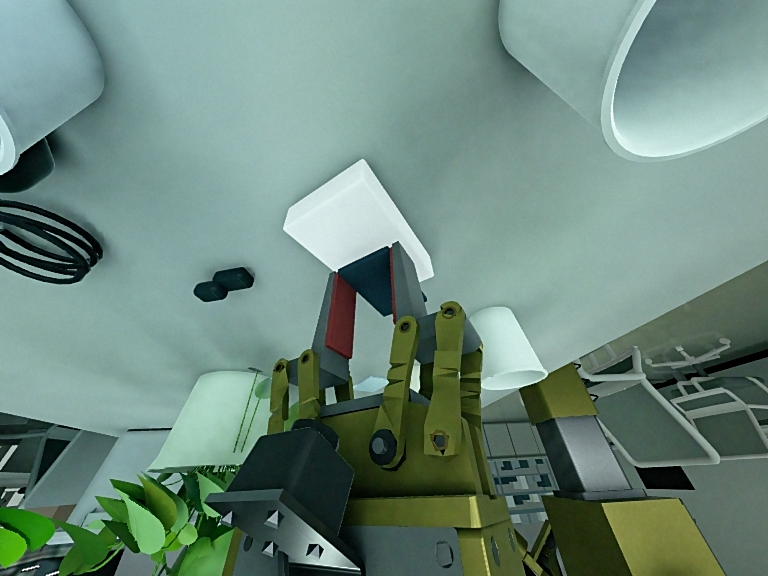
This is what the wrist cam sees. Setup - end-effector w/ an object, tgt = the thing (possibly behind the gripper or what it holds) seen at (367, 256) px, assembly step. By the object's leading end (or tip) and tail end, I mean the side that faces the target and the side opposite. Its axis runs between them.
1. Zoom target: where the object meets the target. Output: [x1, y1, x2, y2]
[210, 90, 540, 420]
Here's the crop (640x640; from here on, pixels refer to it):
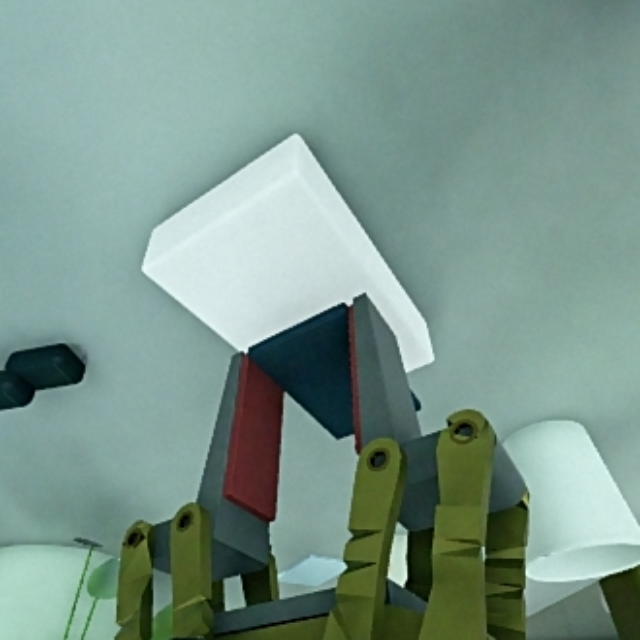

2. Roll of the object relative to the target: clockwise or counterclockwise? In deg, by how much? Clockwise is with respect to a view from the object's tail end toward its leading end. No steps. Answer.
Clockwise, 1 degree

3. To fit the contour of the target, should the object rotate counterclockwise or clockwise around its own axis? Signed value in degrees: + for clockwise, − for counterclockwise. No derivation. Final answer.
-1

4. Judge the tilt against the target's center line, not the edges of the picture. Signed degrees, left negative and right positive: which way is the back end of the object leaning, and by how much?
-2°

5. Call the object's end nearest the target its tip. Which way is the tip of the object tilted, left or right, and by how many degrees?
Right, 2 degrees

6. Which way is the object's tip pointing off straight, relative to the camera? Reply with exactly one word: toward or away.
away

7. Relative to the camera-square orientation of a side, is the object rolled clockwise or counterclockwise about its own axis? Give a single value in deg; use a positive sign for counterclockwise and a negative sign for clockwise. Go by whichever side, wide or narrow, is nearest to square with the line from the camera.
+29

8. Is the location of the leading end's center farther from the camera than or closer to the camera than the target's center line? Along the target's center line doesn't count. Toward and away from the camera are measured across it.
Farther

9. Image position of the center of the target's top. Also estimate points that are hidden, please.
(306, 322)

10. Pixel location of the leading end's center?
(339, 375)

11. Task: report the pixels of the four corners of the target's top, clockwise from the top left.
(139, 272), (297, 170), (435, 362), (311, 412)

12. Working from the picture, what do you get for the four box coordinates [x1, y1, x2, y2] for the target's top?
[139, 170, 435, 412]

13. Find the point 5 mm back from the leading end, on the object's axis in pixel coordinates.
(340, 385)

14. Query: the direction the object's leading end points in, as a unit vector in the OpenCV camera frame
[-0.02, -0.76, 0.65]

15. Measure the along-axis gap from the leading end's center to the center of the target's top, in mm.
20 mm

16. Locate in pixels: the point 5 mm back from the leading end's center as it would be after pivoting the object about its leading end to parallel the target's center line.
(340, 386)

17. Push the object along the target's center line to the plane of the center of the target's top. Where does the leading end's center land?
(337, 336)

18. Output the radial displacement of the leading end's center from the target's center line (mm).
15 mm
